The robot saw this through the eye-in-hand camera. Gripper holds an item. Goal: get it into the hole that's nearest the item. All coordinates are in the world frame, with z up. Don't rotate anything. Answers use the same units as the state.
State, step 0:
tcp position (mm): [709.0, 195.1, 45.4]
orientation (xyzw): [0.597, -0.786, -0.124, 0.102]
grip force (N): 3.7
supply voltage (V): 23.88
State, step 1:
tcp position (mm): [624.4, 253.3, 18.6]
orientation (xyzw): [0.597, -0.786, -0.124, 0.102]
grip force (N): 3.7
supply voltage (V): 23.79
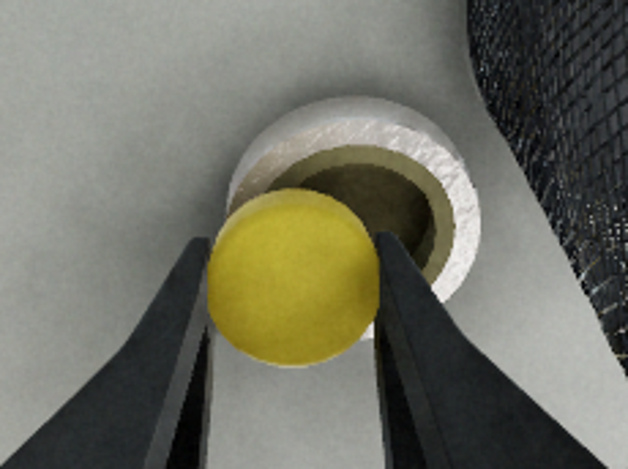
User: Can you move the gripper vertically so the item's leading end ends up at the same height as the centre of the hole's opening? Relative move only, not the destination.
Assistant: [0.0, 0.0, -6.4]
